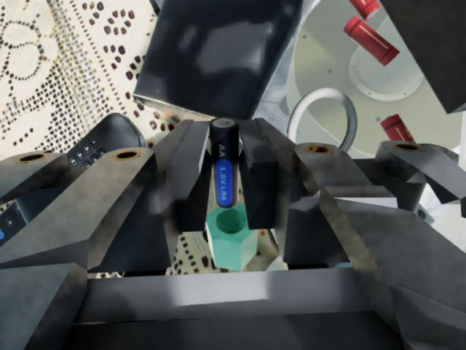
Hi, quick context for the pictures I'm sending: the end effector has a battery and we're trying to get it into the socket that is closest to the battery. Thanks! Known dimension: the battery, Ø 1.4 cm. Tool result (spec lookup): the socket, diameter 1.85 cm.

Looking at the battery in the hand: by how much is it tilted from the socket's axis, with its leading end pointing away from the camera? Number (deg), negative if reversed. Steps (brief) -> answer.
Leading end at [226, 200]
50 mm back along its center line: [223, 120]
If it were straight, that would be at [222, 121]
The difference has a component of 1.0 px away from the camera
At about 0.98 px/mm, that's 1.0 / 0.98 = 1.0 mm
Its back end leans asin(1.0 / 50) = 1° that way, so its leading end points toward the camera
Final answer: -1
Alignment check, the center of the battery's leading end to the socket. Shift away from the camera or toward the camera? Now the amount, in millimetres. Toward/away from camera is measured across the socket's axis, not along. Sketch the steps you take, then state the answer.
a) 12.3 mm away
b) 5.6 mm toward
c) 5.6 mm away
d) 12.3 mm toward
Leading end at [226, 200], socket at [231, 220]
Gap along the axis ≈ 11.8 mm
Pushed straight in, it lands at [227, 214]
Its miss has a component of 7.1 px away from the camera
Scale that way ≈ 1.27 px/mm
Offset = 7.1 / 1.27 = 5.6 mm
Final answer: b
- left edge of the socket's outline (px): [215, 221]
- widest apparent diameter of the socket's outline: 31 px
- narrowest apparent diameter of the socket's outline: 24 px
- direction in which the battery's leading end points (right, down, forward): [0.01, 0.79, 0.61]
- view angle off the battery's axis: 46 degrees
